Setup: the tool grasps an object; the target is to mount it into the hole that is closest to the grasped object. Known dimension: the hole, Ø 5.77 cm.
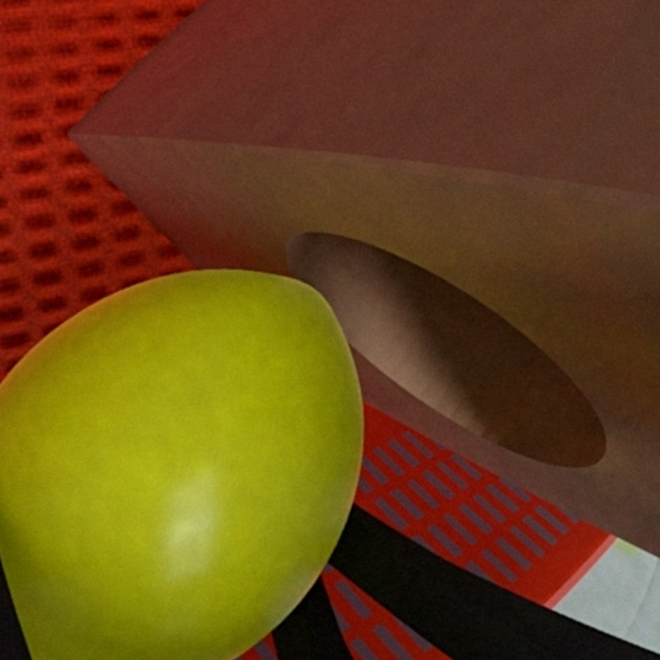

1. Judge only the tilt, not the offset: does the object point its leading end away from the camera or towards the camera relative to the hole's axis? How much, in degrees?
1 degree towards
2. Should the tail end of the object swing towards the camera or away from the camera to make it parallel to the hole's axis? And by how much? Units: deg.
1 degree towards
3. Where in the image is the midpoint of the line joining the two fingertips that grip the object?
(130, 486)
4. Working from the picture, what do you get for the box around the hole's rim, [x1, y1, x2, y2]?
[286, 231, 606, 467]
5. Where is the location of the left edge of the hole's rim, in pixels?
(285, 251)
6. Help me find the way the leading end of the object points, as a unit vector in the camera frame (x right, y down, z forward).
[0.63, -0.75, 0.20]
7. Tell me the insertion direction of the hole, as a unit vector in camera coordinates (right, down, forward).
[0.63, -0.74, 0.22]
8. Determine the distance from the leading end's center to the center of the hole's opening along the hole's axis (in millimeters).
2.2
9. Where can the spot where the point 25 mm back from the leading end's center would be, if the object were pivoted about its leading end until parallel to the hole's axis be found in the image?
(210, 419)
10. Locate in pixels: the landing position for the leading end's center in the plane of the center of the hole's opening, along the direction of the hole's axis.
(323, 280)
